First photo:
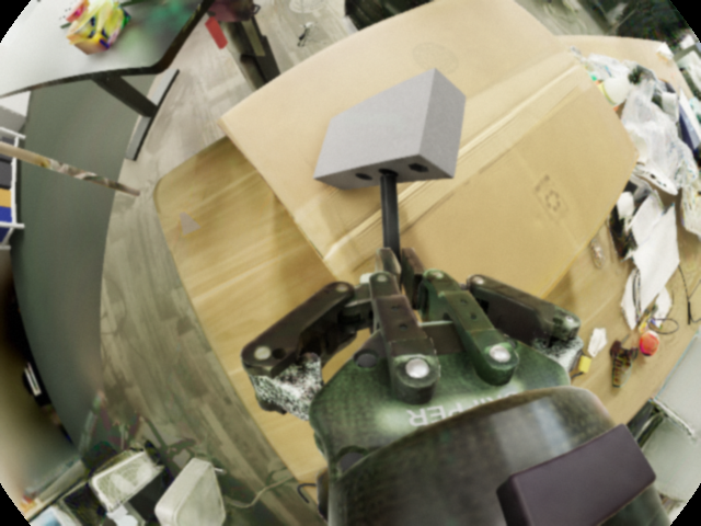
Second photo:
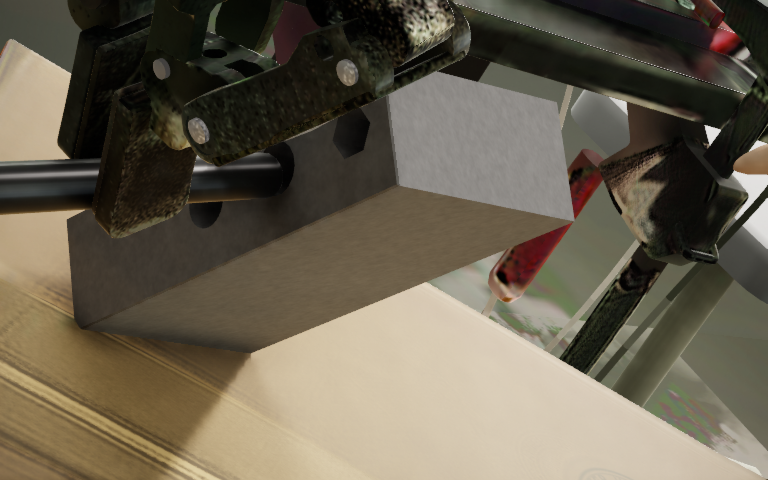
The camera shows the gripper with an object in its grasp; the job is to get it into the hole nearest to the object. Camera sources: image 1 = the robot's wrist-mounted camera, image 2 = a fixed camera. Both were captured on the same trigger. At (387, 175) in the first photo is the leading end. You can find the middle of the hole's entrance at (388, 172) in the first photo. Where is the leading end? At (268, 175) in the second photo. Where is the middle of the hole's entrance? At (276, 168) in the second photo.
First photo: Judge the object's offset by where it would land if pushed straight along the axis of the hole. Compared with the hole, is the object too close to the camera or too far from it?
Too far
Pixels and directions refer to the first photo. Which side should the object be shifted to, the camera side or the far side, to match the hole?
The camera side, 2.2 mm.
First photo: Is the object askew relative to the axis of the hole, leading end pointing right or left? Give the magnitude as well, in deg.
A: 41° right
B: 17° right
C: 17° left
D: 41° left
C
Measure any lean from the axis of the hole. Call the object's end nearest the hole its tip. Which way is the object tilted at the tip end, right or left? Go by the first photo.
Left
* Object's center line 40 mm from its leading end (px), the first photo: (391, 238)
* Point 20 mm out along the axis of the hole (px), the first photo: (381, 202)
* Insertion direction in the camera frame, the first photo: [0.25, -0.97, 0.00]
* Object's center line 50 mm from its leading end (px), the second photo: (131, 182)
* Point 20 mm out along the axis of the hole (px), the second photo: (210, 155)
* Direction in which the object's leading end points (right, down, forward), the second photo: [0.55, -0.05, 0.83]
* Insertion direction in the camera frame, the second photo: [0.72, 0.13, 0.68]
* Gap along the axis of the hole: 1.1 mm
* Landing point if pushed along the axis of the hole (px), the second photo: (272, 176)
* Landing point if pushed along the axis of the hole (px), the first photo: (388, 173)
